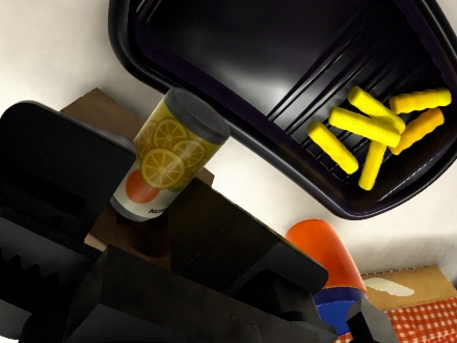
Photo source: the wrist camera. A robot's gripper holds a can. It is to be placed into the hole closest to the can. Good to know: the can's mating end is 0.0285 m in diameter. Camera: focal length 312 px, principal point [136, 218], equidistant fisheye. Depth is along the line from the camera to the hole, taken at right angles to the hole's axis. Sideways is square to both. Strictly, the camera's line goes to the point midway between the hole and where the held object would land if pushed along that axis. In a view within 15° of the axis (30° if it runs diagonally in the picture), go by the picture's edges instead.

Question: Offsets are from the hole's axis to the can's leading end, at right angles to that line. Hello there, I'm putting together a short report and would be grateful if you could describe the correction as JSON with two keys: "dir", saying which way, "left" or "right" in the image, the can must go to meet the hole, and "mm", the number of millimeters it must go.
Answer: {"dir": "right", "mm": 13.7}

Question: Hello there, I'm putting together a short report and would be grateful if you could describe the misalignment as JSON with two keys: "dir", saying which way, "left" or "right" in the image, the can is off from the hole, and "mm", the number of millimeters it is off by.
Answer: {"dir": "left", "mm": 13.7}

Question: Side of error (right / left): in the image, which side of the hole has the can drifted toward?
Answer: Left

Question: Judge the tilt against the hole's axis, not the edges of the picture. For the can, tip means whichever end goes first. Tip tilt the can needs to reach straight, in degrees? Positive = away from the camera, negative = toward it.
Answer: +5°

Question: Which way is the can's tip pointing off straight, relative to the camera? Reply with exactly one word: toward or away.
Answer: toward

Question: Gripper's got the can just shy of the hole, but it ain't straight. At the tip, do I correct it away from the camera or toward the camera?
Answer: Away
